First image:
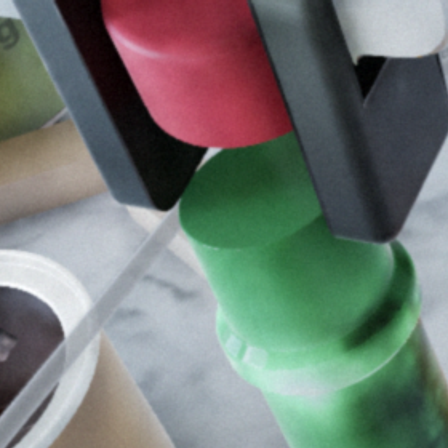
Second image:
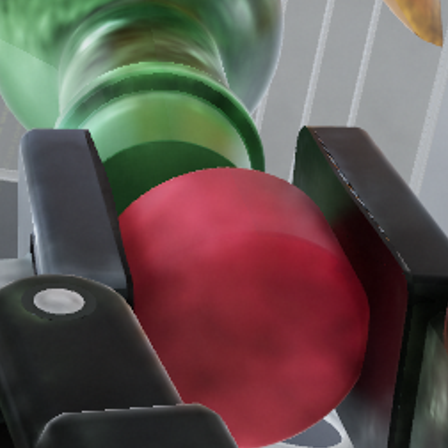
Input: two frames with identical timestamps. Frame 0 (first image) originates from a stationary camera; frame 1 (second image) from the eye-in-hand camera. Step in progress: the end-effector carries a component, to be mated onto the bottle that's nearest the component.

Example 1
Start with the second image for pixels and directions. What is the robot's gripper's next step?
Swing the component's rear end 5° to the left and 9° nearer to the camera, pivoting on its leading end. Move the component 4.0 mm to the left and 1.3 mm further from the camera. Then push it straight on.
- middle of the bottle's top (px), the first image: (263, 185)
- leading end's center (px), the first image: (249, 65)
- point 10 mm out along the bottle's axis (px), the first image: (232, 119)
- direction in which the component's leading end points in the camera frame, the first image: [0.22, 0.55, 0.80]
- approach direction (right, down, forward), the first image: [0.28, 0.67, 0.68]
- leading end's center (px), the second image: (213, 273)
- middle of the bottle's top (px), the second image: (165, 232)
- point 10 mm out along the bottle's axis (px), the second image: (171, 268)
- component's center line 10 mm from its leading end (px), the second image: (235, 329)
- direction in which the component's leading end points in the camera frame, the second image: [-0.02, -0.44, 0.90]
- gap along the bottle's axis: 15.9 mm
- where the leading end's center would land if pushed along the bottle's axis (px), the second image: (199, 214)
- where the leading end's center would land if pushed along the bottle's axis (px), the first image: (297, 174)
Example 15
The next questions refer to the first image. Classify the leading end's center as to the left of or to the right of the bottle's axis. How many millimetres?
4.1 mm right
